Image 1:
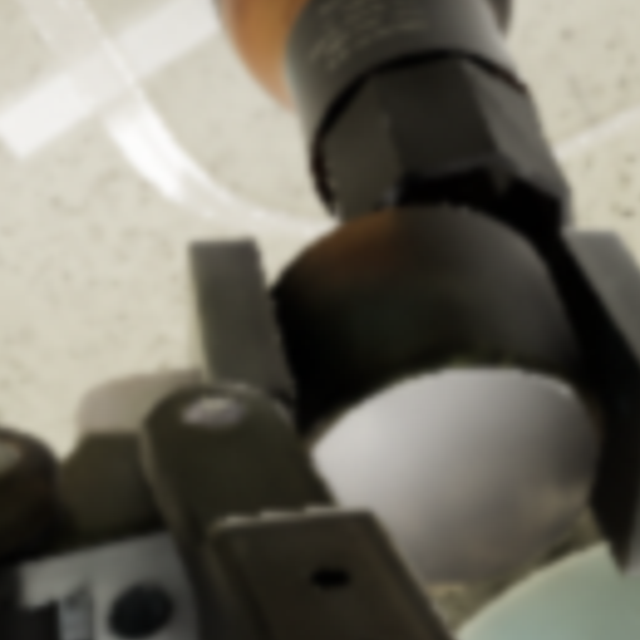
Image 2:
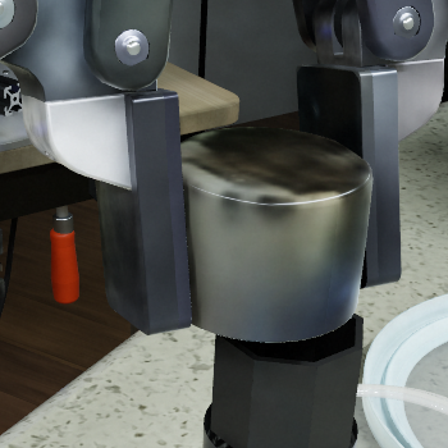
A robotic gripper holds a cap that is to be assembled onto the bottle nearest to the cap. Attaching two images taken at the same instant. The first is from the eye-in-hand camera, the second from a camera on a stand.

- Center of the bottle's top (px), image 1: [465, 256]
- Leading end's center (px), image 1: [405, 329]
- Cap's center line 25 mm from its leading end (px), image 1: [447, 489]
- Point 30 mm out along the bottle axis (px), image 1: [525, 433]
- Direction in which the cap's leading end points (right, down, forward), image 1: [-0.04, -0.56, 0.83]
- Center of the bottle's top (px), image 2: [291, 325]
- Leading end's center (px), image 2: [259, 294]
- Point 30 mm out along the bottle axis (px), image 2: [305, 172]
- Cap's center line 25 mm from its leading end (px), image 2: [270, 159]
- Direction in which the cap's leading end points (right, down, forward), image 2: [-0.06, 0.86, 0.51]
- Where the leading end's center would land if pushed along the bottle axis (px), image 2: [256, 340]
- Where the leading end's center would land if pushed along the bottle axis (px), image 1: [391, 278]
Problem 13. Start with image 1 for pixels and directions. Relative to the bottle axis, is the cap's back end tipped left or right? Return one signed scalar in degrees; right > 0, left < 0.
0
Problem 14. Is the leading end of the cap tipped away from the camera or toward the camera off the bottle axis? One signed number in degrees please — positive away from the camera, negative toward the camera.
0
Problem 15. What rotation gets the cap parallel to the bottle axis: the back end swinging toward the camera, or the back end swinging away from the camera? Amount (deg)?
0°
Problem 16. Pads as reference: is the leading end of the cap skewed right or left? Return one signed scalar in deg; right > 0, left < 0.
-1
